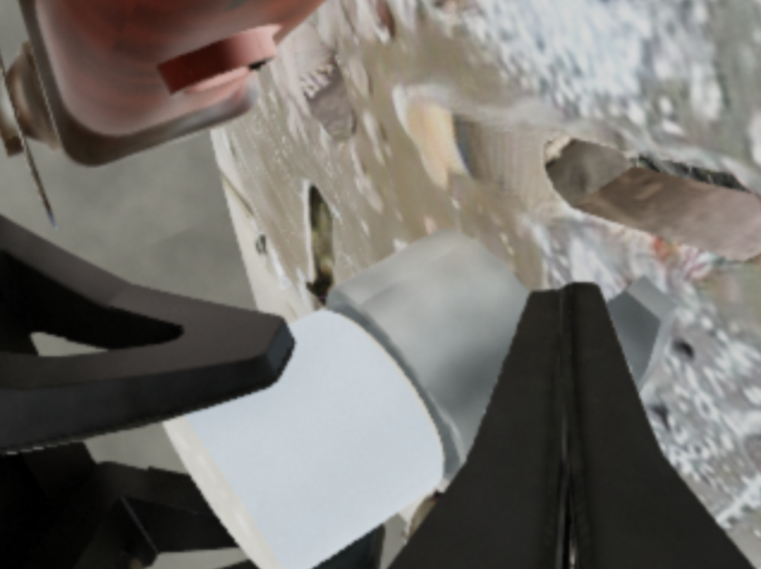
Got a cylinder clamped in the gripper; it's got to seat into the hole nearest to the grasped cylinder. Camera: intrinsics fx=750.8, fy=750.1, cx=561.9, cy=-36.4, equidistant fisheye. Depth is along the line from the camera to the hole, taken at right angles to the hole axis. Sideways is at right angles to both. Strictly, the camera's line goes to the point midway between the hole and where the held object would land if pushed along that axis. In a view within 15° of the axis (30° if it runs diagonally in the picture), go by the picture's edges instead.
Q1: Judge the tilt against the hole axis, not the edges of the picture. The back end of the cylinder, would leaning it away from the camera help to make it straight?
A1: Yes
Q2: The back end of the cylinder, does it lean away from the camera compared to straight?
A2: No
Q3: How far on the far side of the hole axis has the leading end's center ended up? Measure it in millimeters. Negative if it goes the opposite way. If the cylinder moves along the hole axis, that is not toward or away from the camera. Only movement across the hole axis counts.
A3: -0.5
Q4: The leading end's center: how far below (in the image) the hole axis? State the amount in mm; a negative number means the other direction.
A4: -0.4
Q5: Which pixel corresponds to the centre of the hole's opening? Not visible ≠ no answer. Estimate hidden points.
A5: (392,391)
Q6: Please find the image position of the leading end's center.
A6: (378,396)
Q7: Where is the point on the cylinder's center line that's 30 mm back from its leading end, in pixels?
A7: (222,485)
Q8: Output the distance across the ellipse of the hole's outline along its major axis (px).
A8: 210 px
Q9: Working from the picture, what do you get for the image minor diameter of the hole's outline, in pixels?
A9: 48 px
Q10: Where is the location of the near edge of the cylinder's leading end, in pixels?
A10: (411,375)
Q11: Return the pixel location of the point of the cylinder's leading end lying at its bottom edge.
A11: (439,480)
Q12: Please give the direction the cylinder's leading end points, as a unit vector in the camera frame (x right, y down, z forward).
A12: [0.65, -0.19, 0.73]
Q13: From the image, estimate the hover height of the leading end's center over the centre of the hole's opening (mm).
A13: 2.7 mm
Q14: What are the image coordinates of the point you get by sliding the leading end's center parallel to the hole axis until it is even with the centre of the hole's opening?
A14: (391,388)
